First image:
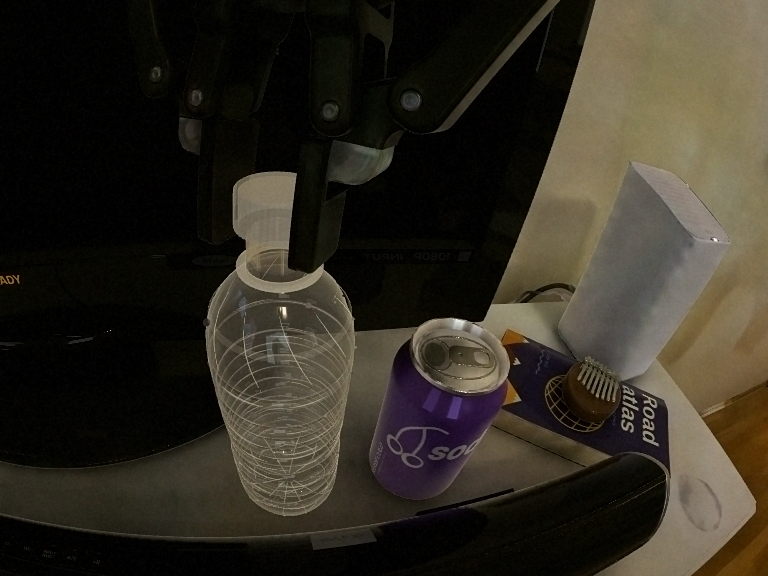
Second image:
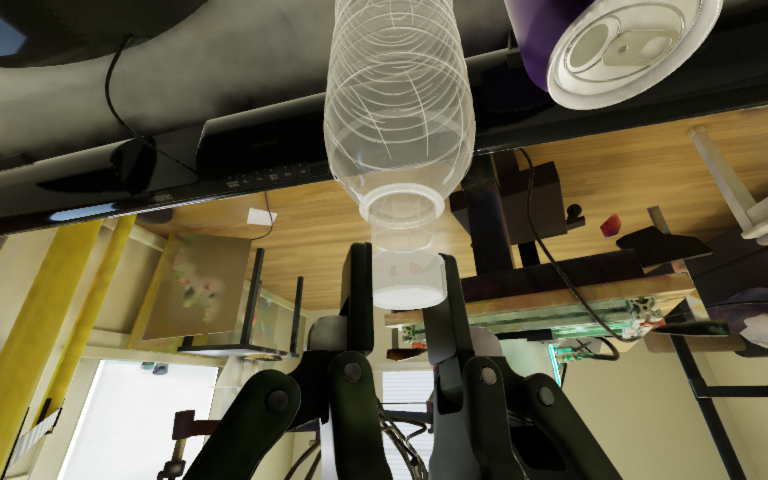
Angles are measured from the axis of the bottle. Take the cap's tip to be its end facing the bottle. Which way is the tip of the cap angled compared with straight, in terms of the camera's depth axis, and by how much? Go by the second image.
Away from the camera, 2°

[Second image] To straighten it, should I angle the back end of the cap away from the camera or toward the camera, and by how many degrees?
Away from the camera, 2 degrees

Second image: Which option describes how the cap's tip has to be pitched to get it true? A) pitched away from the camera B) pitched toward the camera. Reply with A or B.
B

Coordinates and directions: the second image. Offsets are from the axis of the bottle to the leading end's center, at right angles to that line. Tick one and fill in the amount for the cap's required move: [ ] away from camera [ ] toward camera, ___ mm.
Toward camera, 6.7 mm

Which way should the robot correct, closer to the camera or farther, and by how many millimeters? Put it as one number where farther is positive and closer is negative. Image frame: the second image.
-6.7 mm

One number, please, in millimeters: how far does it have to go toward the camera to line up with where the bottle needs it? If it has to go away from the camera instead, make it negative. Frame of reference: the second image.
+6.7 mm
